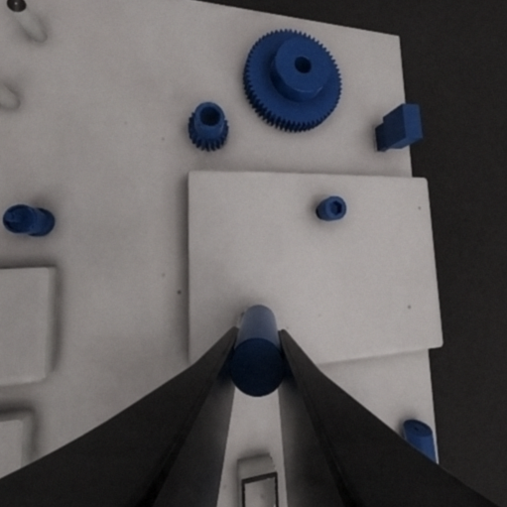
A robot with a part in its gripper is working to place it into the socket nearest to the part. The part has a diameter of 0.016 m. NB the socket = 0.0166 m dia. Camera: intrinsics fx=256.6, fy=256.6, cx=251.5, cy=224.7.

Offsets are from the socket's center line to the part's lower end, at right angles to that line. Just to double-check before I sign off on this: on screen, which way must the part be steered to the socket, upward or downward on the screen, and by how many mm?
Downward, 5 mm
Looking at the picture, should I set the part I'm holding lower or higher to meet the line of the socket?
lower
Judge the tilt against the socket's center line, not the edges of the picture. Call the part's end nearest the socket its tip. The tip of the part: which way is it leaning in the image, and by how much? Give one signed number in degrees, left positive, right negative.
-14.5°
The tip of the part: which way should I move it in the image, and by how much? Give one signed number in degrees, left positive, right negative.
14.5°
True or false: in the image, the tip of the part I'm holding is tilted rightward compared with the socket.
True
